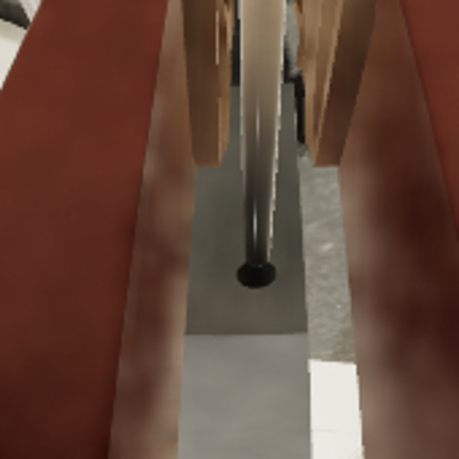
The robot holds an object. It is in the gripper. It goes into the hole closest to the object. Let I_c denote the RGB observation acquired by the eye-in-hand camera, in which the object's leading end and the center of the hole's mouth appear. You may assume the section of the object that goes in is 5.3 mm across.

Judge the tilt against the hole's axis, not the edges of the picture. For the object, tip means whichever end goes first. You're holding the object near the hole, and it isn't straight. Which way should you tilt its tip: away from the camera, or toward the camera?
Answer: toward

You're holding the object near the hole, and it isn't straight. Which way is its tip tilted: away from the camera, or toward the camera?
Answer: away

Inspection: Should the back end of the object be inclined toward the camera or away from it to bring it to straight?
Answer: The back end should be inclined 3° away from the camera.

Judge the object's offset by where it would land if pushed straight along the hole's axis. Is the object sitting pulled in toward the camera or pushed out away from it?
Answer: Pulled in toward the camera, 1.4 mm.

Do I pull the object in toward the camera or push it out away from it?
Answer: Push it out away from the camera, 1.4 mm.

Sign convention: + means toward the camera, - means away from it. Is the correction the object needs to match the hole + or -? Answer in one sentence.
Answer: The correction is -.

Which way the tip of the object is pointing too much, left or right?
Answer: It points too much to the left.
